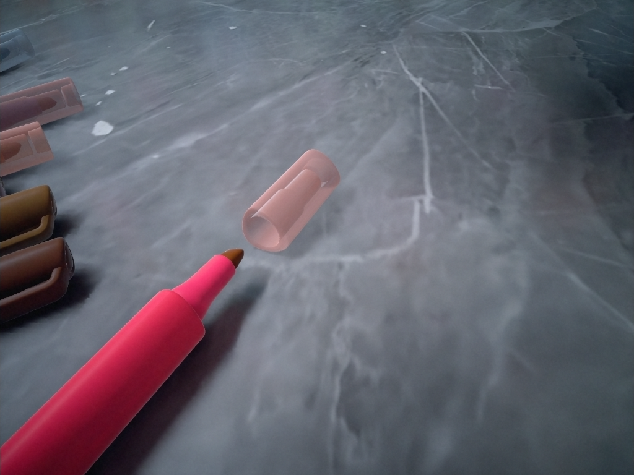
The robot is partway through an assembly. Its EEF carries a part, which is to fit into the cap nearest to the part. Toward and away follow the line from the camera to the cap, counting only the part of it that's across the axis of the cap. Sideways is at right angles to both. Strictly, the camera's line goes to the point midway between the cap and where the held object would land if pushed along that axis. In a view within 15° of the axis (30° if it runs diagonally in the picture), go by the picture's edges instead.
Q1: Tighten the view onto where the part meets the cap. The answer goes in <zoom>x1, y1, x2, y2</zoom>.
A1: <zoom>150, 190, 290, 330</zoom>
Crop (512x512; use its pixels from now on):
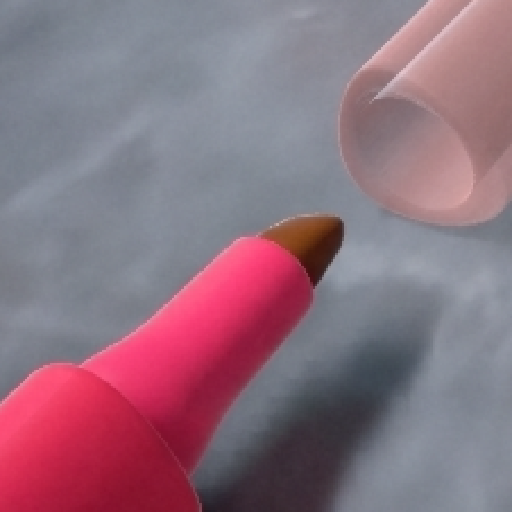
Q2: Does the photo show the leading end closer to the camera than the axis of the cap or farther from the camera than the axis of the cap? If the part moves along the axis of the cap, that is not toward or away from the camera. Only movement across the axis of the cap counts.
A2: Closer
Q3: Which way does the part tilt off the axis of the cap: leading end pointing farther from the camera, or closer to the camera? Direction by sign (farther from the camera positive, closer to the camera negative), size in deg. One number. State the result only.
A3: 0
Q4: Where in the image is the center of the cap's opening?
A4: [413, 155]
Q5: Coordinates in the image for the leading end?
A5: [334, 217]
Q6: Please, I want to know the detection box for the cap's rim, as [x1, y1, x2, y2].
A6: [356, 99, 471, 209]
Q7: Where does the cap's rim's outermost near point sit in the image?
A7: [442, 123]
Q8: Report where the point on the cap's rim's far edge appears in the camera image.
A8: [385, 185]
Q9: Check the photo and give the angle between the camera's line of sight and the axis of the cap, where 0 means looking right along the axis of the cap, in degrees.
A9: 52 degrees
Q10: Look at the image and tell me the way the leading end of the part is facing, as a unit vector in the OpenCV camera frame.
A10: [0.47, -0.58, 0.66]
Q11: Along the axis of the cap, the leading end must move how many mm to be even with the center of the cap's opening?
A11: 10.8 mm
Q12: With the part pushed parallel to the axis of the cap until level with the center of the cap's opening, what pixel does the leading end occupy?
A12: [410, 134]
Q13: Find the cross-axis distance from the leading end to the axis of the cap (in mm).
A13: 2.2 mm
